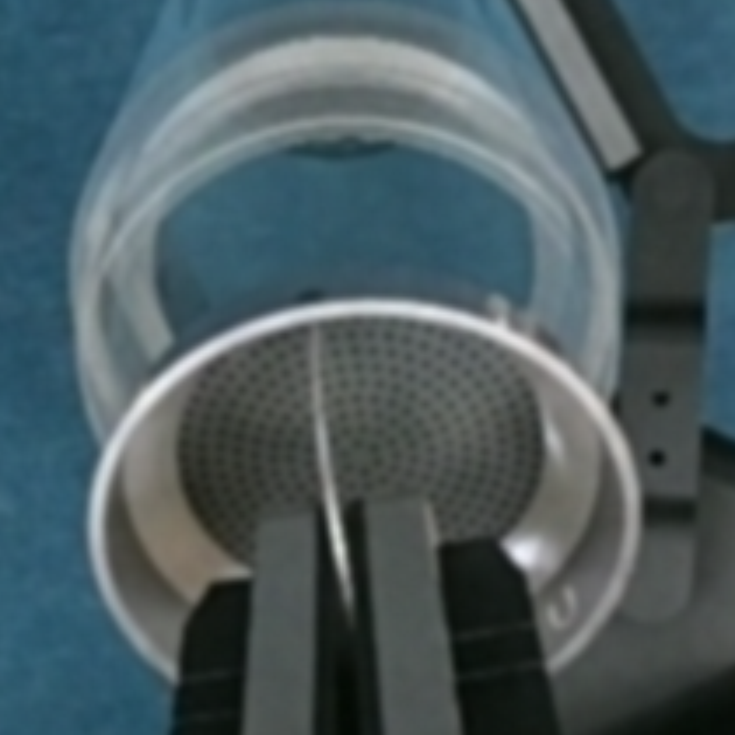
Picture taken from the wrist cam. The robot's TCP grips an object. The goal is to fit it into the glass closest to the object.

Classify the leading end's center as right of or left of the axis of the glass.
right

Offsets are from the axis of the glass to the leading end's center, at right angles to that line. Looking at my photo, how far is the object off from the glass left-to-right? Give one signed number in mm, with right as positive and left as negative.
+0.9 mm

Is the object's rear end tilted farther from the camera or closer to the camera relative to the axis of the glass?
farther

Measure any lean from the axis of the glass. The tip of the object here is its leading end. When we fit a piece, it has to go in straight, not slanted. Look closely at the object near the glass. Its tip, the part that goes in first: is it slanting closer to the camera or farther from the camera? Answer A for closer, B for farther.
A
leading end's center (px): (361, 457)
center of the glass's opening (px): (349, 377)
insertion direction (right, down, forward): [-0.03, -0.52, 0.85]
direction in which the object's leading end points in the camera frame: [-0.04, -0.58, 0.82]
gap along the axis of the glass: 18.7 mm
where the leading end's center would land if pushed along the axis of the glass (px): (356, 372)
